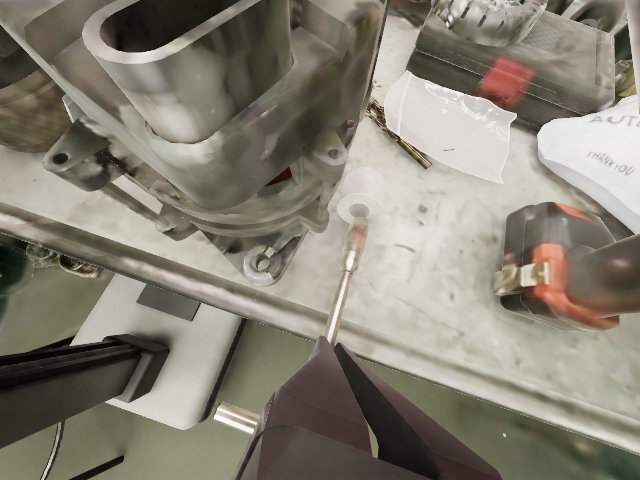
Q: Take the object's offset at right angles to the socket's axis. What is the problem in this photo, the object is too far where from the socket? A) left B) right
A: B

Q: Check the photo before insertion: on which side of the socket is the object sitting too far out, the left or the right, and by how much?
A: The right, 2.8 mm

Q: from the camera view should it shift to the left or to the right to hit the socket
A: to the left

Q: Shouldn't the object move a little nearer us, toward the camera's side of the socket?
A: Yes

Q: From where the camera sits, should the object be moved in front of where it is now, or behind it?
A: in front

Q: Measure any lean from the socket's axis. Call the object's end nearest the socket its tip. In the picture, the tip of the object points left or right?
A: right

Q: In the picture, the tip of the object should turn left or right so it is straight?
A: left

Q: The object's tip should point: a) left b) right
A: a
